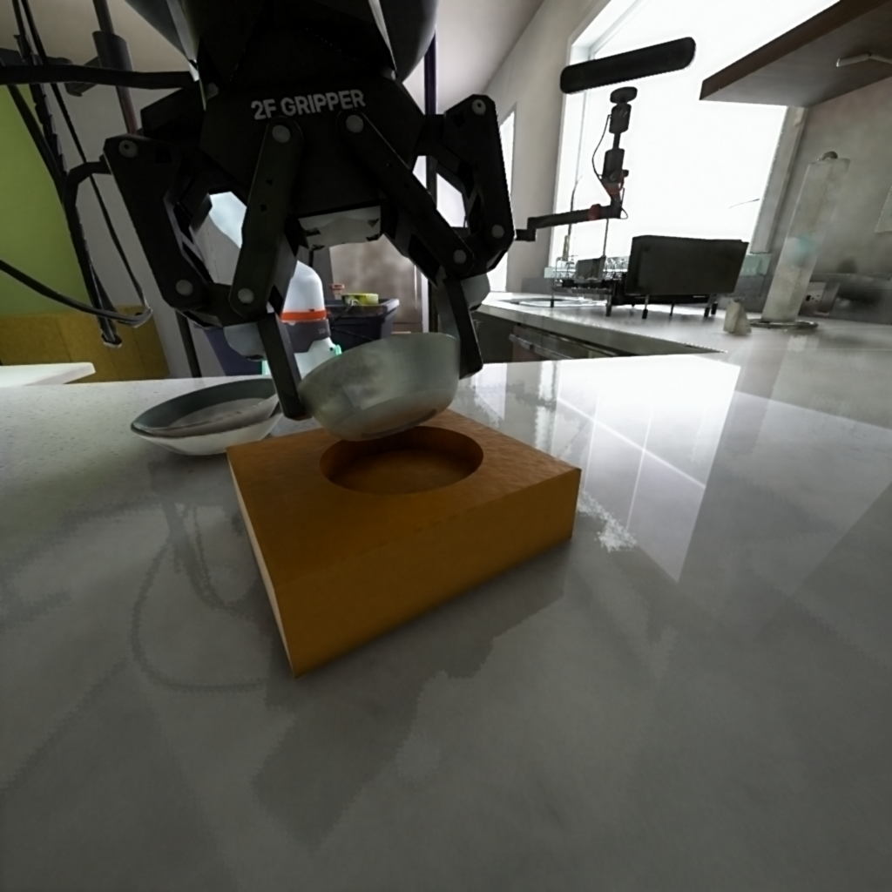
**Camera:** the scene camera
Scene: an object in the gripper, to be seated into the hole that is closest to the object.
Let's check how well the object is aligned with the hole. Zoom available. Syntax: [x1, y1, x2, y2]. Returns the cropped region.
[300, 300, 650, 650]
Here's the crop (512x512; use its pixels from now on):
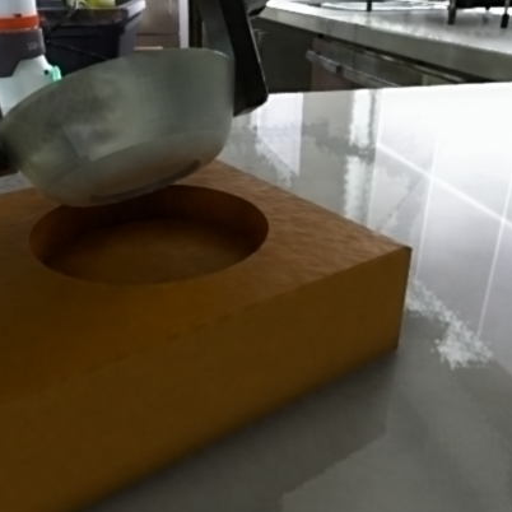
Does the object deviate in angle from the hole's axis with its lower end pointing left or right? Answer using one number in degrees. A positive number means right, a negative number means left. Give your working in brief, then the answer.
Lower end at (145, 182)
20 mm back along its center line: (122, 116)
If it were straight, that would be at (141, 111)
The difference has a component of 20.2 px left
At about 3.69 px/mm, that's 20.2 / 3.69 = 5.5 mm
Its top leans asin(5.5 / 20) = 16° that way, so its lower end points right
Final answer: 16
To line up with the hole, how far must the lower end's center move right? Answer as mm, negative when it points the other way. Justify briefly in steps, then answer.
Lower end at (145, 182), hole at (151, 224)
Gap along the axis ≈ 13.3 mm
Pushed straight in, it lands at (148, 225)
Its miss has a component of 3.1 px left
Scale that way ≈ 3.49 px/mm
Offset = 3.1 / 3.49 = 0.9 mm
Final answer: 0.9
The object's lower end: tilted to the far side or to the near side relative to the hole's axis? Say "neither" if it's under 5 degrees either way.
Near side
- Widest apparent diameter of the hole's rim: 240 px
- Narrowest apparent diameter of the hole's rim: 99 px
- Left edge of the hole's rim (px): (29, 232)
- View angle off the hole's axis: 66 degrees
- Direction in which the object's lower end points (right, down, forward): [0.34, 0.93, -0.10]
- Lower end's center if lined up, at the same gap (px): (148, 181)
